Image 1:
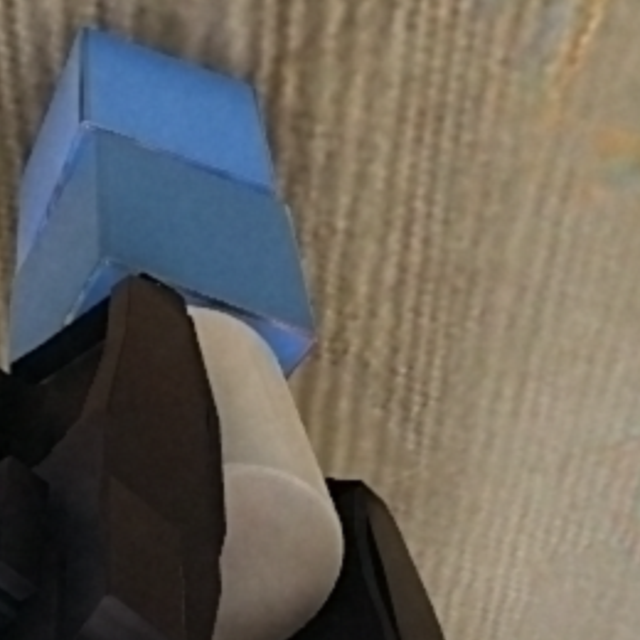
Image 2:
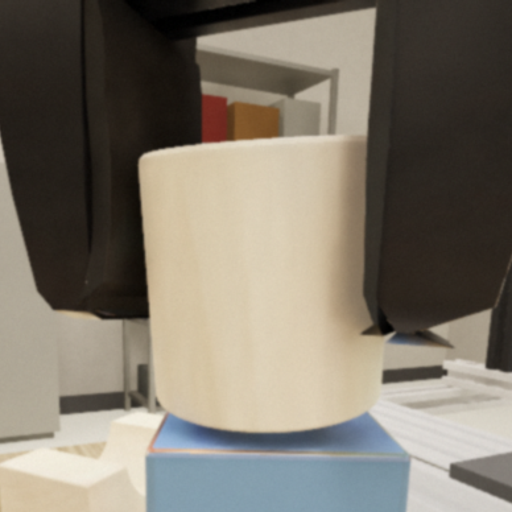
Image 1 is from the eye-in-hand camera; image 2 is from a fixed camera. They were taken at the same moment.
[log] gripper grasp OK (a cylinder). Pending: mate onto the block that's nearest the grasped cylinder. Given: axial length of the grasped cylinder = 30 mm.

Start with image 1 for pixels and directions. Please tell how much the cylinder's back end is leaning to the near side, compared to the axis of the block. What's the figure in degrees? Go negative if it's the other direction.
+5
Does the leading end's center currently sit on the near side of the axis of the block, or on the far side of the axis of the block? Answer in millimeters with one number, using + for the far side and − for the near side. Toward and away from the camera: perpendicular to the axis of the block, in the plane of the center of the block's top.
0
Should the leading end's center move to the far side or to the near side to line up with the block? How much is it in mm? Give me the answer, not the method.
0 mm
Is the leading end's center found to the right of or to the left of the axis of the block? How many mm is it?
right, 1 mm
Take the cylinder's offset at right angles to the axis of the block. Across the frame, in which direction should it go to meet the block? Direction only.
left
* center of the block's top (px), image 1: (159, 382)
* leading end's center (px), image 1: (166, 404)
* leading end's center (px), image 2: (266, 389)
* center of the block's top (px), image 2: (269, 418)
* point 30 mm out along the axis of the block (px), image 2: (278, 185)
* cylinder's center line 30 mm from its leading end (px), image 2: (263, 147)
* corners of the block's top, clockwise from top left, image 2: (170, 392), (357, 396), (417, 456), (143, 449)
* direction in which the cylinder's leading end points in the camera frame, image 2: [0.04, 0.95, 0.32]
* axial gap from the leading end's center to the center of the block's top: 4 mm
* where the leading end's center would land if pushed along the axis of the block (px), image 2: (265, 418)
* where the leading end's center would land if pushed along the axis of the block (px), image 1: (164, 383)
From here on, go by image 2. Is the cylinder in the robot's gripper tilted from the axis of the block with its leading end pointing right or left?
right
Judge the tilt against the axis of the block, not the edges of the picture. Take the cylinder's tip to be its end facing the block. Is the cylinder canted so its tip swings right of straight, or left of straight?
Right
